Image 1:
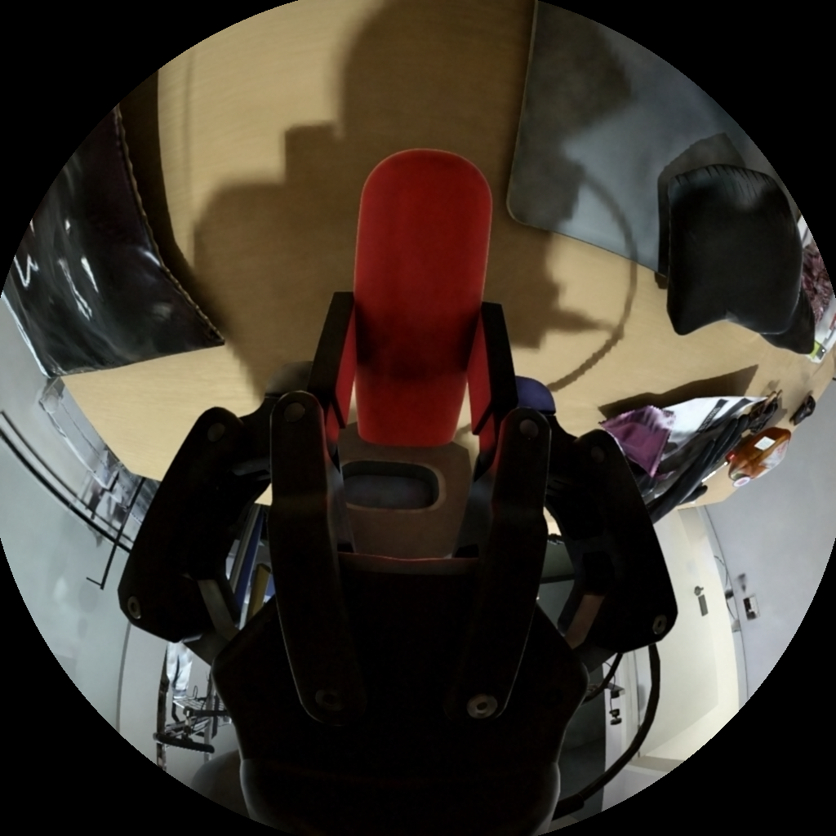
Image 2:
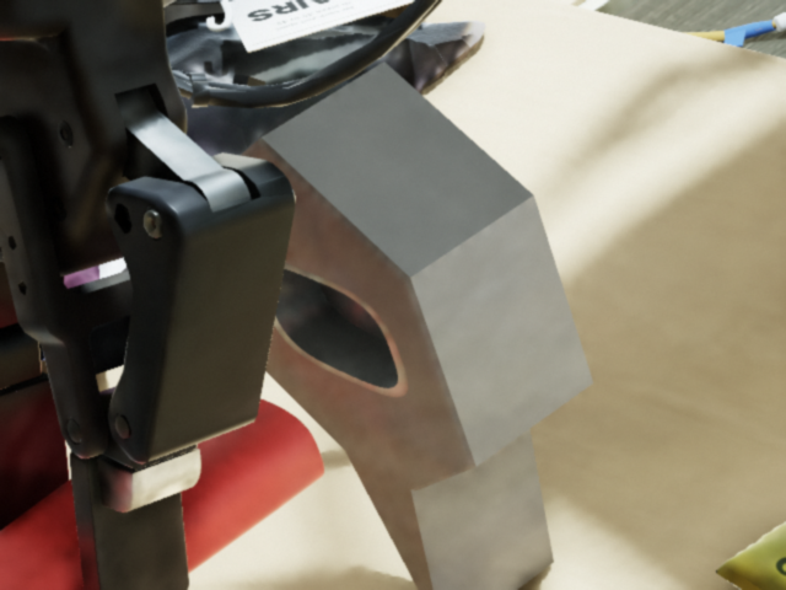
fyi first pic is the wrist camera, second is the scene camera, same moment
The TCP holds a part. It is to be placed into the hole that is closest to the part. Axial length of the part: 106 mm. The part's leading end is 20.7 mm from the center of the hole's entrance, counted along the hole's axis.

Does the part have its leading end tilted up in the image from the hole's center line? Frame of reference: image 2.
yes
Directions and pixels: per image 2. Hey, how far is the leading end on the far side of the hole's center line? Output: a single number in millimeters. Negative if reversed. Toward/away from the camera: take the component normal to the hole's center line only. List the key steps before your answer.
Image 2: leading end at (263, 428), hole at (328, 326)
Image 1: leading end at (406, 428), hole at (388, 484)
Let g be the gap along the axis, d the offset away from image 2's camera, and s the offset downward in image 2
s ≈ 10.6 mm
In image 2 it looks 24.4 mm out along the axis: 0.92 g + 0.39 d = 24.4
In image 1 it looks 4.7 mm across the axis (right is positive): 0.8 d - 0.6 s = 4.7
Solving: g = 20.7 mm, d = 13.8 mm
Answer: 13.8
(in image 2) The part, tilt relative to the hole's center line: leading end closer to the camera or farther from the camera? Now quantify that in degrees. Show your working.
Leading end at (263, 428)
50 mm back along its center line: (89, 554)
If it were straight, that would be at (81, 551)
The difference has a component of 4.6 px closer to the camera
At about 1.32 px/mm, that's 4.6 / 1.32 = 3.5 mm
Its tail end leans asin(3.5 / 50) = 4° that way, so its leading end points farther from the camera
Answer: farther, 4 degrees
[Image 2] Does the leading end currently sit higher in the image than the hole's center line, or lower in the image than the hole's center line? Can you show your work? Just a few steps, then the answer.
Leading end at (263, 428), hole at (328, 326)
Gap along the axis ≈ 20.7 mm
Pushed straight in, it lands at (335, 379)
Its miss has a component of 47.8 px down in the image
Scale that way ≈ 4.51 px/mm
Offset = 47.8 / 4.51 = 10.6 mm
Answer: lower
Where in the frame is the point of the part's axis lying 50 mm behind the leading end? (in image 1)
(414, 328)
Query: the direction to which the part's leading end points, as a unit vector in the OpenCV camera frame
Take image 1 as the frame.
[-0.08, 0.68, 0.73]
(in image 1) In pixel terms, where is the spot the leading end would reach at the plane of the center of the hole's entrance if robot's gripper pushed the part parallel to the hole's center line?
(401, 456)
